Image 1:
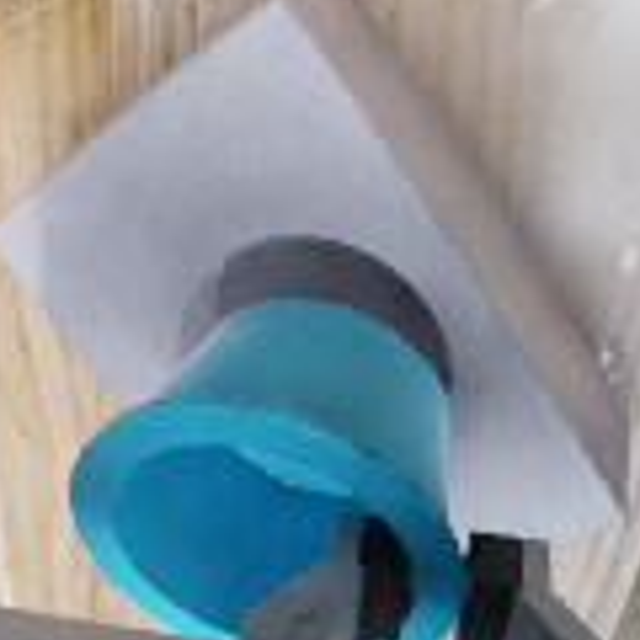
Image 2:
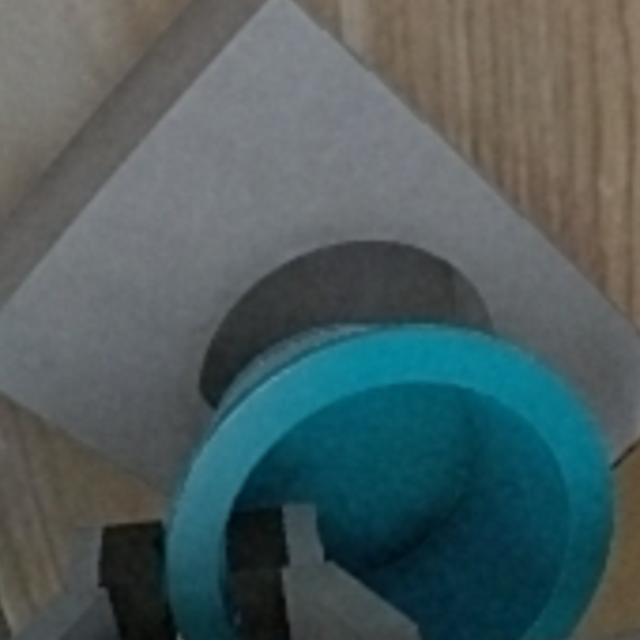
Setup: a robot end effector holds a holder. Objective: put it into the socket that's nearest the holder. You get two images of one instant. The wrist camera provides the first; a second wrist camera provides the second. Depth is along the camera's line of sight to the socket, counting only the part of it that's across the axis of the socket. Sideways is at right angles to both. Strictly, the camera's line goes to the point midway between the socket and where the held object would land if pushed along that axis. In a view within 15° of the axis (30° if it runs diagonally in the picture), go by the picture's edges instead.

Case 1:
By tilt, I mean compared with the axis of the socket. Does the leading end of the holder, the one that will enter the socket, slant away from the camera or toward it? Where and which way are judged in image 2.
away
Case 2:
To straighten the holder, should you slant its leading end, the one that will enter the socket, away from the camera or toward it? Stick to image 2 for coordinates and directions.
toward
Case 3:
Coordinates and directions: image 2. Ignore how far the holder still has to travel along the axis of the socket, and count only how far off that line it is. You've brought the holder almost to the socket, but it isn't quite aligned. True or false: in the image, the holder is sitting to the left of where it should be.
True
